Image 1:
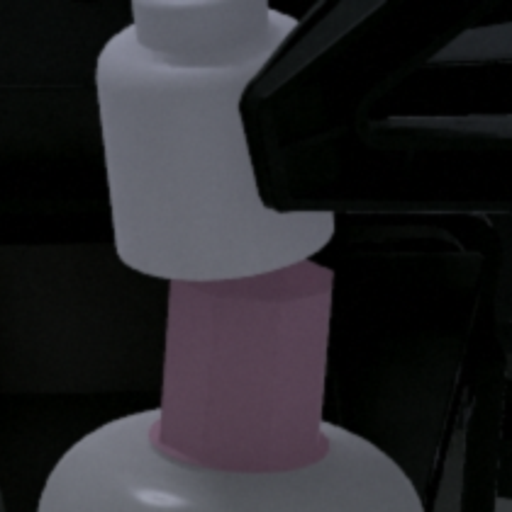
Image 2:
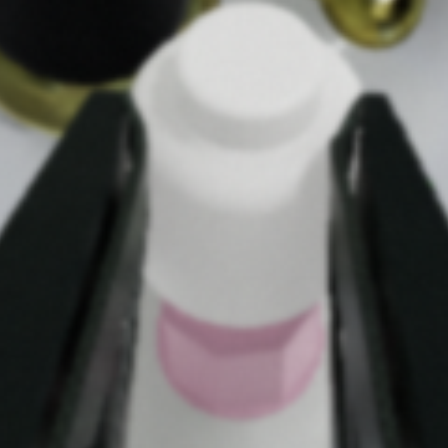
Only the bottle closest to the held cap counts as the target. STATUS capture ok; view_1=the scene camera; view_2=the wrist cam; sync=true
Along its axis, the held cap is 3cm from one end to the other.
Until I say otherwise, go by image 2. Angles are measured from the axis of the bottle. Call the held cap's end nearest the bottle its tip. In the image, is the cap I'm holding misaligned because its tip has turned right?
No
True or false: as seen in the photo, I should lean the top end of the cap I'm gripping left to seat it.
True
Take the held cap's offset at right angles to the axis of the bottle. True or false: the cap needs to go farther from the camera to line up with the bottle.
False
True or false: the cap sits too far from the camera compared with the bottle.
True
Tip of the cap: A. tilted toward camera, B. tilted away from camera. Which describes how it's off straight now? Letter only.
A
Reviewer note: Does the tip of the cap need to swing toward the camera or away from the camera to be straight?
The tip needs to swing 11° away from the camera.
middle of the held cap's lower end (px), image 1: [225, 236]
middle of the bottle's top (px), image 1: [253, 274]
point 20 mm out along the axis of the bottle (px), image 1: [268, 98]
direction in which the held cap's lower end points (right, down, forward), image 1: [0.11, 0.90, 0.42]
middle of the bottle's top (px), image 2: [237, 278]
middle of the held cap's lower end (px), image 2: [242, 230]
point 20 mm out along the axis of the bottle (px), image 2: [235, 205]
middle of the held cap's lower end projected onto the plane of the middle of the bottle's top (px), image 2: [242, 246]
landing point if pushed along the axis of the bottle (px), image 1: [222, 276]
